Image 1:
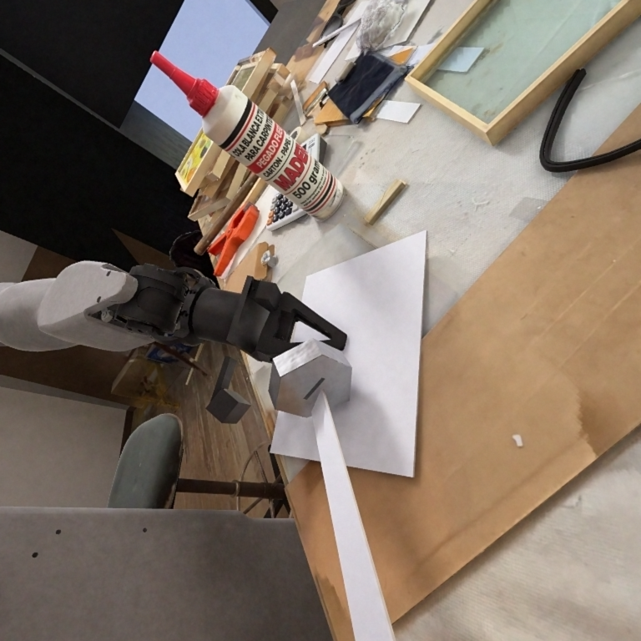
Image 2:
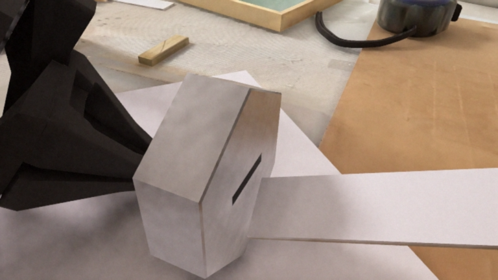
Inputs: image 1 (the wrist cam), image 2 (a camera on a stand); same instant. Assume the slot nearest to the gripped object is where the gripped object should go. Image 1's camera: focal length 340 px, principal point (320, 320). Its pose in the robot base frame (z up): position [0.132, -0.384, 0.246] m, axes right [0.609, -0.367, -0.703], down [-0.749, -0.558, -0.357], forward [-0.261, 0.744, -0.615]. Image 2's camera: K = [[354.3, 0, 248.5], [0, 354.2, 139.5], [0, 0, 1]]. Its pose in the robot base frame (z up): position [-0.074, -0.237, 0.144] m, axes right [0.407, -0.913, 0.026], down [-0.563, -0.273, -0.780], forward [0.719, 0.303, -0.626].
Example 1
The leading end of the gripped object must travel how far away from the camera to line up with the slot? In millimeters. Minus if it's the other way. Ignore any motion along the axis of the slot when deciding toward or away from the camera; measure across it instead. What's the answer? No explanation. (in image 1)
-8.7
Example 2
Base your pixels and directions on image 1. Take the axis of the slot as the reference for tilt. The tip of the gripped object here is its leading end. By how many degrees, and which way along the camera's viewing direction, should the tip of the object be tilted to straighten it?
21° toward the camera
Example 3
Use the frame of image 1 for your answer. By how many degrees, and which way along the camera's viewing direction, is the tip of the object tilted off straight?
21° away from the camera
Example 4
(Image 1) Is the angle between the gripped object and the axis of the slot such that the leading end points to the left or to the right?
right
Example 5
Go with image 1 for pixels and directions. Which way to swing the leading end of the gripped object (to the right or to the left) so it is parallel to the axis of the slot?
left
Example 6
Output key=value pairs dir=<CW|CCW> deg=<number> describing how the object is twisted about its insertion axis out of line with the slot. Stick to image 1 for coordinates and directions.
dir=CCW deg=15
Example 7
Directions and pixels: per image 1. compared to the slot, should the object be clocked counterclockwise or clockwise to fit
clockwise
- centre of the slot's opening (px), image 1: (314, 388)
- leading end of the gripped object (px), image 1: (317, 400)
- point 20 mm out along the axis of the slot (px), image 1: (323, 406)
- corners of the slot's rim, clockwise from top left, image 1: (321, 377), (325, 378), (306, 399), (303, 398)
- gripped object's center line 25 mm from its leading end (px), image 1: (321, 418)
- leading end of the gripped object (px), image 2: (255, 206)
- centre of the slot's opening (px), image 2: (247, 177)
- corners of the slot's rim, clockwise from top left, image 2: (261, 152), (261, 161), (232, 206), (232, 197)
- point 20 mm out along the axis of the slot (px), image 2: (300, 195)
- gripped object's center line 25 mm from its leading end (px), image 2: (325, 206)
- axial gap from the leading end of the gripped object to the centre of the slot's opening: 6.1 mm
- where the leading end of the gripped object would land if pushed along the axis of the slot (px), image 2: (240, 201)
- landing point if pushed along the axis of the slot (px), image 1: (315, 395)
